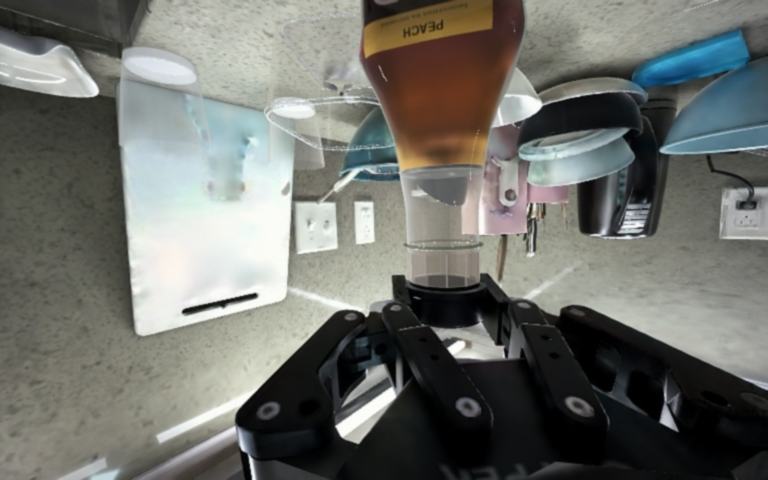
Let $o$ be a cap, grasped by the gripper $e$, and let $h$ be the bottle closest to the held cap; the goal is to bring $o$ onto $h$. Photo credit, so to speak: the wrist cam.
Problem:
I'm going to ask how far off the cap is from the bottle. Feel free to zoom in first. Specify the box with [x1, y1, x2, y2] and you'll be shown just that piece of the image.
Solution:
[370, 210, 510, 350]
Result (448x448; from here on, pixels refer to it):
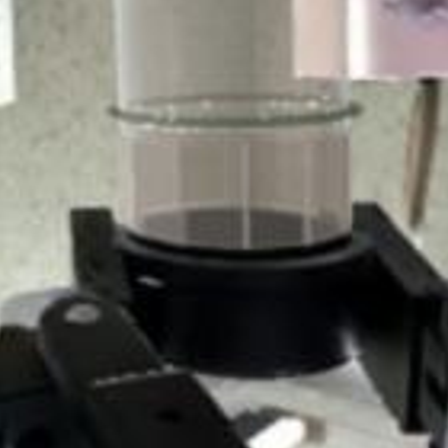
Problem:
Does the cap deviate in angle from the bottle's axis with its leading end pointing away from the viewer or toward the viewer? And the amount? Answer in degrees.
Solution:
0°
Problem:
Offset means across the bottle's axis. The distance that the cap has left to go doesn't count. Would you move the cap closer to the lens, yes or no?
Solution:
Yes
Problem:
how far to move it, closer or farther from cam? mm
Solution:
closer, 4.6 mm
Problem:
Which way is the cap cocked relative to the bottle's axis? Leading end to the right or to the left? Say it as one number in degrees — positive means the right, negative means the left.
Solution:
0
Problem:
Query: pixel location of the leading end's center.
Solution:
(237, 232)
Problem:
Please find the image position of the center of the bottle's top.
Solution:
(234, 220)
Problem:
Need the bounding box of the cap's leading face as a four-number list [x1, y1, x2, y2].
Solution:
[110, 206, 371, 267]
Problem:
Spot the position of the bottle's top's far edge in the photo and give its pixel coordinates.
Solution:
(234, 197)
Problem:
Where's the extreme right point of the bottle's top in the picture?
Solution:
(352, 221)
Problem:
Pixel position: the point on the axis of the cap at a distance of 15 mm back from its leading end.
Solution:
(237, 323)
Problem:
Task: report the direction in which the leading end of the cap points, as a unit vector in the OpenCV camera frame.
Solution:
[-0.02, -1.00, -0.09]
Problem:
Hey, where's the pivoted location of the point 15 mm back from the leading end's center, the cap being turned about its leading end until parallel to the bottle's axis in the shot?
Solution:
(238, 323)
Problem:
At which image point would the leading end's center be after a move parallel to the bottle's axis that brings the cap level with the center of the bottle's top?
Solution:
(237, 213)
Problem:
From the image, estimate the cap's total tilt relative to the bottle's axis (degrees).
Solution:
0°
